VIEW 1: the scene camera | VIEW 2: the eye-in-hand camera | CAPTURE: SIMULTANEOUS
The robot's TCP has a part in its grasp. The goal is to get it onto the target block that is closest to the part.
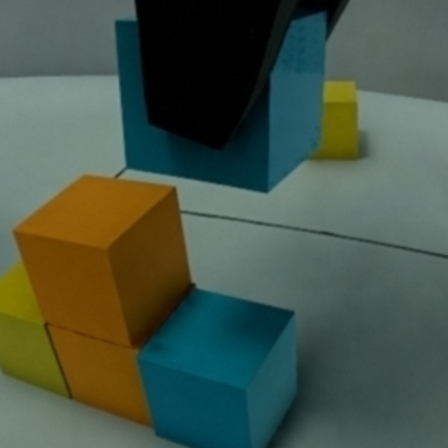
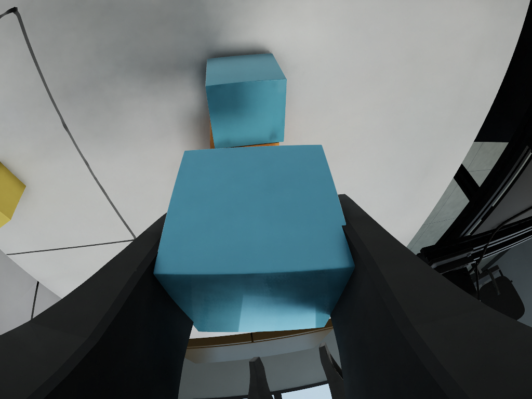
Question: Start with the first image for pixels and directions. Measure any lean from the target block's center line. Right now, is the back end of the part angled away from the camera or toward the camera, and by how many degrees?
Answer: Away from the camera, 4.4 degrees

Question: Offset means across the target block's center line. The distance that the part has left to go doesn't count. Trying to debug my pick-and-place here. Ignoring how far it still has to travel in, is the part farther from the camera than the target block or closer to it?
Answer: Closer

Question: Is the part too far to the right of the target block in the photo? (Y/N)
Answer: Y

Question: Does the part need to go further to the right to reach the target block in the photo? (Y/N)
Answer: N

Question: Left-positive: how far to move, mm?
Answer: 9.7 mm

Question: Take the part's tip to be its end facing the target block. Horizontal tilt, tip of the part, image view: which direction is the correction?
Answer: Right
